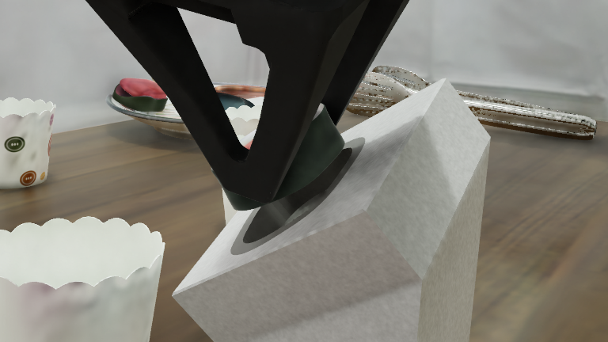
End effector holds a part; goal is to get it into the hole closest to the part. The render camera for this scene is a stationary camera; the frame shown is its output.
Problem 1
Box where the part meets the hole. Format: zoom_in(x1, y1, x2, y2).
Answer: zoom_in(210, 100, 400, 290)
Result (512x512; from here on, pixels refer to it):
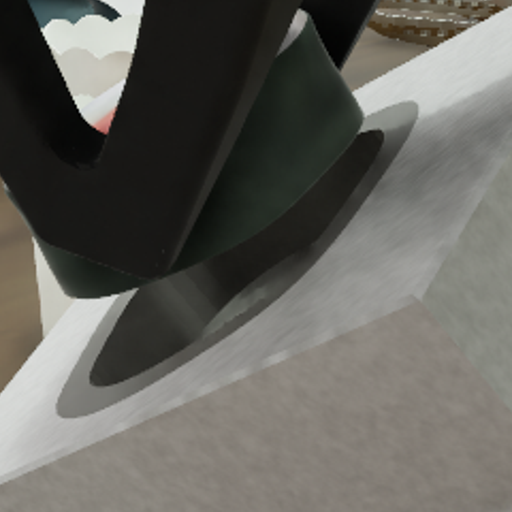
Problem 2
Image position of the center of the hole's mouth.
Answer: [233, 253]
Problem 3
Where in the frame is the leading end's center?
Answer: [214, 205]
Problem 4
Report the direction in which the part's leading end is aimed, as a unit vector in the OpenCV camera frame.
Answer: [0.47, 0.84, 0.27]
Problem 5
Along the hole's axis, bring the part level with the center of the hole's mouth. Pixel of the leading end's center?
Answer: [247, 244]
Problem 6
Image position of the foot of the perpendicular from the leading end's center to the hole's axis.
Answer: [200, 215]
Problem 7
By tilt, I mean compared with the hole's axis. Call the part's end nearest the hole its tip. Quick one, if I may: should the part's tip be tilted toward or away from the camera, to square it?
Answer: Toward
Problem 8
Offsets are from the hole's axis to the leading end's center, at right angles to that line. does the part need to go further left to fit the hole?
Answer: yes
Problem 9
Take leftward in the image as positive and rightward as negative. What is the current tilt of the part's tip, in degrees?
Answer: 10°
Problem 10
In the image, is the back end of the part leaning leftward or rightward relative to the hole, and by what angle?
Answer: Rightward, 10°
